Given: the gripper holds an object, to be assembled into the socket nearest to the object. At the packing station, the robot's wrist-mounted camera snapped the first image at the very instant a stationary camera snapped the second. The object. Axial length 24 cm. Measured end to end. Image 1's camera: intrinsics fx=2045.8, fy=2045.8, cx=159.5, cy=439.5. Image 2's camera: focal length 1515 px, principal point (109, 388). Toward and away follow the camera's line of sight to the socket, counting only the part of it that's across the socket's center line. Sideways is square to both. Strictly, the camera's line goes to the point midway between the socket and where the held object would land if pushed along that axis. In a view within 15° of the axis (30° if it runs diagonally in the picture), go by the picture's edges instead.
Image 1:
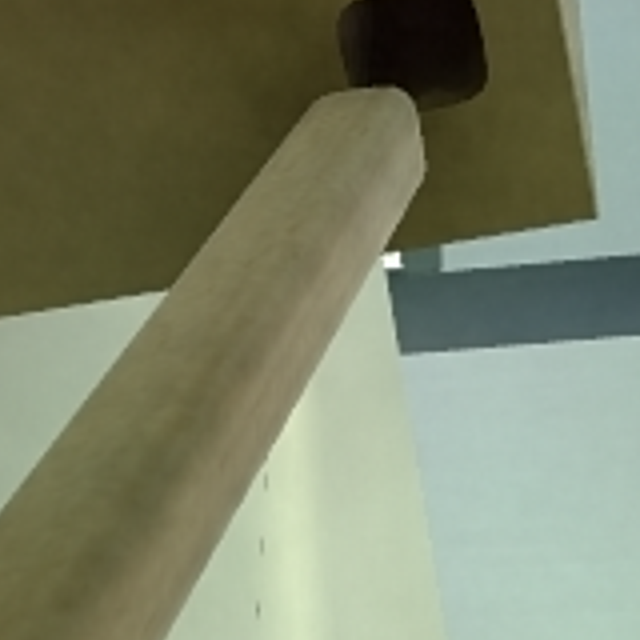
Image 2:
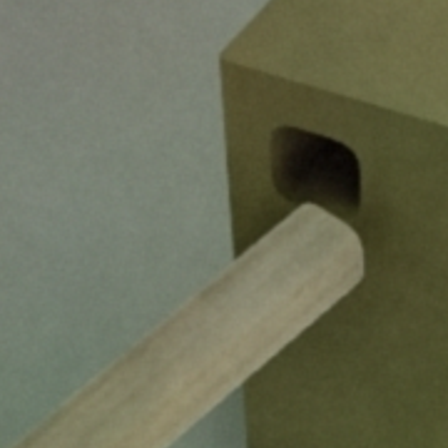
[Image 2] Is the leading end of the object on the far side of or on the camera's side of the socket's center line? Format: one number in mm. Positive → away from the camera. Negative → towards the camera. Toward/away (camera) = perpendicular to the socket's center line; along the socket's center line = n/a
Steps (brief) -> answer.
Image 2: leading end at (335, 239), socket at (314, 173)
Image 1: leading end at (368, 139), socket at (412, 51)
Let g be the gap along the axis, d the offset away from image 2's camera, and s the offset to the right in image 2
s ≈ 5.5 mm
In image 2 it looks 3.5 mm out along the axis: 0.75 g + 0.66 d - 0.02 s = 3.5
In image 1 it looks -2.8 mm across the axis (right is positive): -0.96 d - 0.26 s = -2.8
Solving: g = 3.6 mm, d = 1.4 mm
Answer: 1.4
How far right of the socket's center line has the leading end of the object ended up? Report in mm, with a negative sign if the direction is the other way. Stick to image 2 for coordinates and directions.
5.5
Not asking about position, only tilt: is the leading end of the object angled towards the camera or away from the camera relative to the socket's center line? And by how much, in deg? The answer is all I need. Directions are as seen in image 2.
towards, 13°
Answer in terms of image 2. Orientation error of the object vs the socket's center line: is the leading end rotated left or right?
right
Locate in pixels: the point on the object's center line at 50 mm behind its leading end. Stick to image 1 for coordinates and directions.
(158, 459)
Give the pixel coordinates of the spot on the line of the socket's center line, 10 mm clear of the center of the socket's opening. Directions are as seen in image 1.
(410, 128)
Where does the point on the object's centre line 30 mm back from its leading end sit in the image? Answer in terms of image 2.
(99, 438)
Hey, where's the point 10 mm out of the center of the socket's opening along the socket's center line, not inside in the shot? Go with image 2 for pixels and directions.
(261, 237)
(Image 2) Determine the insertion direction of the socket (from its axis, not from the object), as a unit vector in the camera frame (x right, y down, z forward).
[0.55, -0.66, 0.51]
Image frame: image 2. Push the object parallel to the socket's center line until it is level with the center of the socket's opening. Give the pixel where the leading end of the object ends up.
(353, 216)
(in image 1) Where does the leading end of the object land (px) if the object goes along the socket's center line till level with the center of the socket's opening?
(370, 112)
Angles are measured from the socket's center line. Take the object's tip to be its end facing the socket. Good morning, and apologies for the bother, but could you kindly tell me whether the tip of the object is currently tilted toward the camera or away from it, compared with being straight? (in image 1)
Away
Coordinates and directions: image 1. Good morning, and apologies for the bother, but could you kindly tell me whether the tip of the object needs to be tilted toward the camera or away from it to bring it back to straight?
Toward
